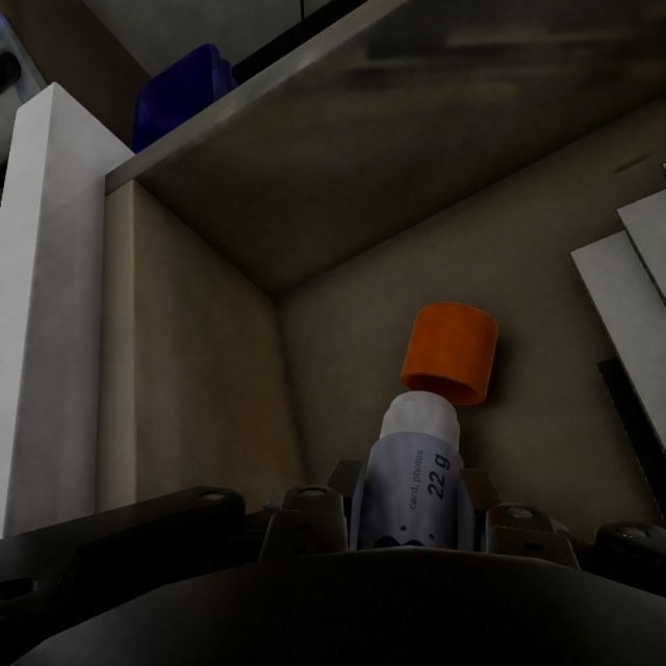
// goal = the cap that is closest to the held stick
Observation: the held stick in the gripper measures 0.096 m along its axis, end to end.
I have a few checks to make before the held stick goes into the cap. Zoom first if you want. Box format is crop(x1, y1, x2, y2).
crop(320, 340, 580, 600)
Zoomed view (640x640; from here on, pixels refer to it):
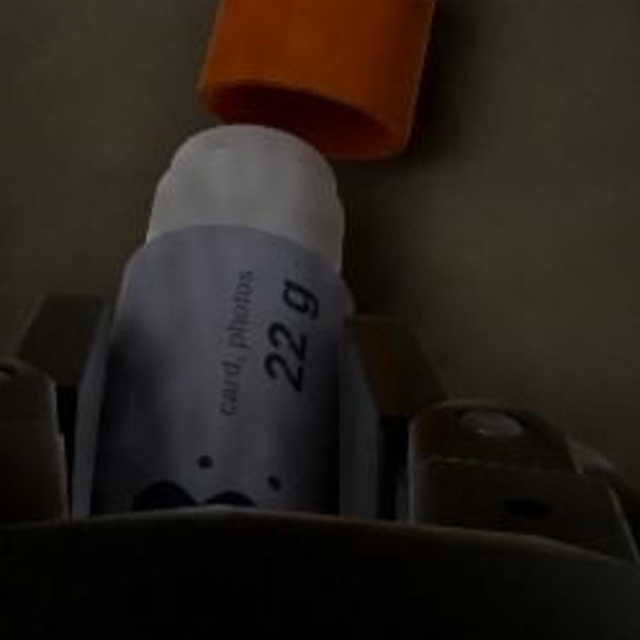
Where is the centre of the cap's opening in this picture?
[300, 122]
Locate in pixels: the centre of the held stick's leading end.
[252, 182]
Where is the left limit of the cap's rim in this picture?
[206, 100]
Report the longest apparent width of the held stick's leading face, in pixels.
167
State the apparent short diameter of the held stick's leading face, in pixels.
109
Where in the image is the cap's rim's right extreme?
[395, 144]
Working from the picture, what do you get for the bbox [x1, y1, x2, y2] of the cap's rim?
[207, 85, 395, 156]
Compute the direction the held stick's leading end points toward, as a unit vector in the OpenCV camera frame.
[0.21, -0.65, 0.73]
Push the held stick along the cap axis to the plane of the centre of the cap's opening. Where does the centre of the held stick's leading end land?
[268, 114]
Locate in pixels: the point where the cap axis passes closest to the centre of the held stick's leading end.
[284, 189]
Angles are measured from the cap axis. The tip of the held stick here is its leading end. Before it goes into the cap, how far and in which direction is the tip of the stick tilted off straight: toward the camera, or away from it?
26° away from the camera
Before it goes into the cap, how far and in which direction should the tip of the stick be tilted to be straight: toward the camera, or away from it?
26° toward the camera
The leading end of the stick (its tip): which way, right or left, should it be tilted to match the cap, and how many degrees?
Right, 4°
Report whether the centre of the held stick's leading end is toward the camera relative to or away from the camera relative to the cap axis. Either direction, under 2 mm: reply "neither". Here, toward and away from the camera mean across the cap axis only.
neither
